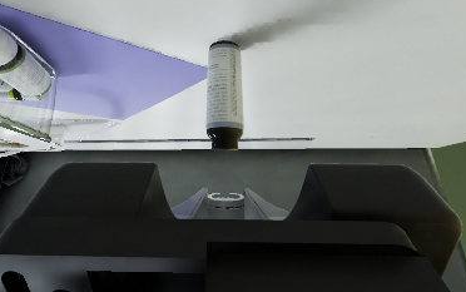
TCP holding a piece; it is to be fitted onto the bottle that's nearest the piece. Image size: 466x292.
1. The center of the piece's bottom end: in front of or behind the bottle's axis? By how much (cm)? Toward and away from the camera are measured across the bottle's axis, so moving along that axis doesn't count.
Hard to tell from this view: probably between 1.40 cm in front and 1.20 cm behind. I'd look again from closer, or from another side.

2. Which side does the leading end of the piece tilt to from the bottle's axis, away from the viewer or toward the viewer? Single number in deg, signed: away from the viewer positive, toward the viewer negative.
-9

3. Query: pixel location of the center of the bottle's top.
(224, 149)

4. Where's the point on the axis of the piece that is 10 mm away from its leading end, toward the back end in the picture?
(226, 217)

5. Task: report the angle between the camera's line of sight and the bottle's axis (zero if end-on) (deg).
84 degrees

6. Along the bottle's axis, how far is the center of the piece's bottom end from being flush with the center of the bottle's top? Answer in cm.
2.44 cm

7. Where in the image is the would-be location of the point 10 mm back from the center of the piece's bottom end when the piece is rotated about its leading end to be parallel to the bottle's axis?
(225, 217)

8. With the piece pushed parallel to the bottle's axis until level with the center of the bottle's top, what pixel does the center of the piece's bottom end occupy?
(225, 149)

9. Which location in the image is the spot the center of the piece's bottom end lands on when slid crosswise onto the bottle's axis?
(225, 196)
